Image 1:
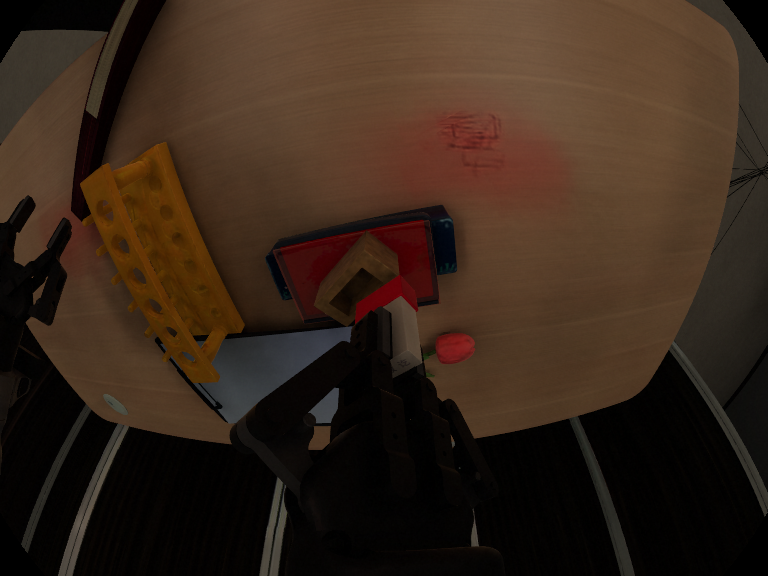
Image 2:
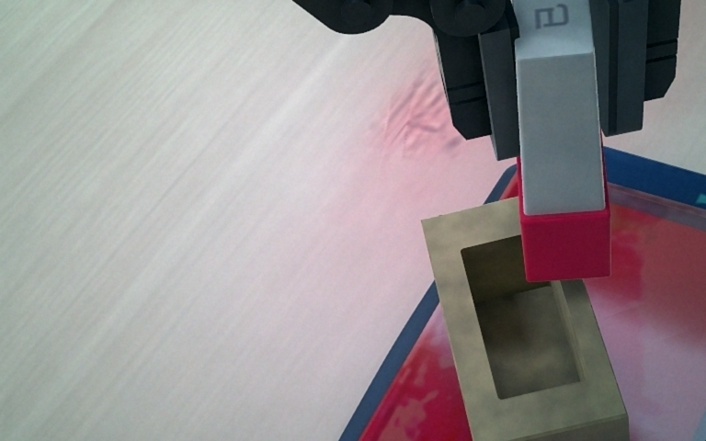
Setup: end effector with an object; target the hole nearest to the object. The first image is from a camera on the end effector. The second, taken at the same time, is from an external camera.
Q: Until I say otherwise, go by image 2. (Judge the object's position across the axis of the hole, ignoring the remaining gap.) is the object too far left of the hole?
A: no
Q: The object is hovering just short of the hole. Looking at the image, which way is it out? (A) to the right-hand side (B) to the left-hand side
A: A
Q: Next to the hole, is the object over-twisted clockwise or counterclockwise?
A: clockwise
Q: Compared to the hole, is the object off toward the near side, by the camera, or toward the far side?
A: Toward the far side, 18.2 mm.
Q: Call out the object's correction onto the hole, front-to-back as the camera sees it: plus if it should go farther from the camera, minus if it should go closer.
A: -18.2 mm
